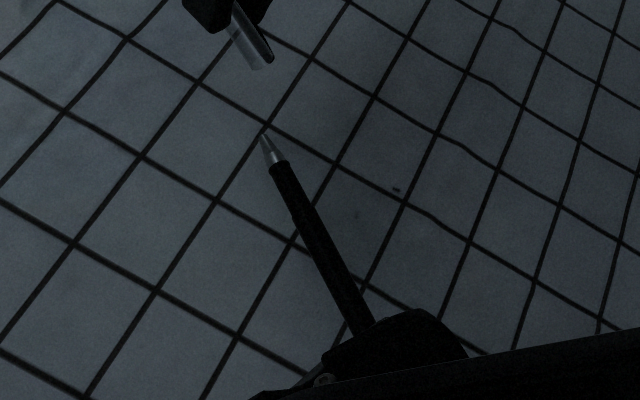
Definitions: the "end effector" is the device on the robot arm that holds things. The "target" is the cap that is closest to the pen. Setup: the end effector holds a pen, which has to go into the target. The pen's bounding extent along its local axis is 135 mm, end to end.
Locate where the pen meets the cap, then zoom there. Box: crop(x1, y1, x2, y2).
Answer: crop(160, 20, 340, 200)
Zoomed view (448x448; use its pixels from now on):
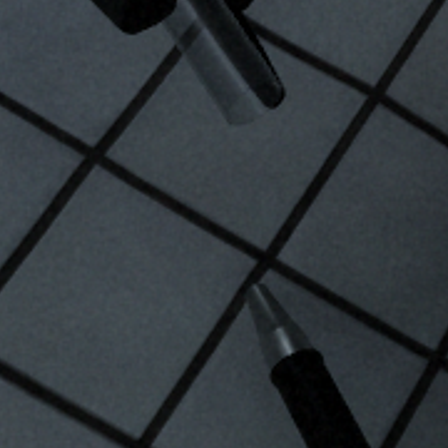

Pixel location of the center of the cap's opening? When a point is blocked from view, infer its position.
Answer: (254, 104)

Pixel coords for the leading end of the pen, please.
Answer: (254, 289)

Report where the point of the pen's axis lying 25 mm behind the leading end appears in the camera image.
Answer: (322, 417)

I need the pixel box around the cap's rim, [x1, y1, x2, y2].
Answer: [228, 83, 280, 124]

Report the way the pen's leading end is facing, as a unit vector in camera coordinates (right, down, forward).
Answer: [-0.44, -0.80, 0.40]

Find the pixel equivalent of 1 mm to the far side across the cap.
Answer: 3.1

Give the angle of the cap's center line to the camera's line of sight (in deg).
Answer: 64°

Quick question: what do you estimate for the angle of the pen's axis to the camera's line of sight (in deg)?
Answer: 57°

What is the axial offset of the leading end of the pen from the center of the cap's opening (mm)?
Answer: 20 mm

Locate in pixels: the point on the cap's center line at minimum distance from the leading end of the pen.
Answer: (326, 211)

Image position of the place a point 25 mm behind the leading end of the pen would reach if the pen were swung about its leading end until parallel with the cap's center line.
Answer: (340, 421)

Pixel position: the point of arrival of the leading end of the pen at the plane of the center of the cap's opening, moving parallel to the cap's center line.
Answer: (187, 186)

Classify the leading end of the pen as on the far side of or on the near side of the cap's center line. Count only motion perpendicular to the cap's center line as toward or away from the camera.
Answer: Far side

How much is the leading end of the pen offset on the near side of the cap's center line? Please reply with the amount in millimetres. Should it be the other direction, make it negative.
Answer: -11

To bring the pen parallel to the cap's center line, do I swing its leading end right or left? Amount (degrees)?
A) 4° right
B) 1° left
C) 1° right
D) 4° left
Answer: D

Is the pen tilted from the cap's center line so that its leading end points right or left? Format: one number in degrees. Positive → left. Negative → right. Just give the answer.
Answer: -4

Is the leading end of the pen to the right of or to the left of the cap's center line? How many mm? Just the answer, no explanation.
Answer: Left, 16 mm

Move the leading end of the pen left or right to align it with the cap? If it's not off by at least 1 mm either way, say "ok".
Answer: Right

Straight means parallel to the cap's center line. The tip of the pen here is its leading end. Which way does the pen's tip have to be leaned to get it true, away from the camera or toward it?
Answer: Toward

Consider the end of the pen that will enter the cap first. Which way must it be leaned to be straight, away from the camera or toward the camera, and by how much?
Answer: Toward the camera, 13°
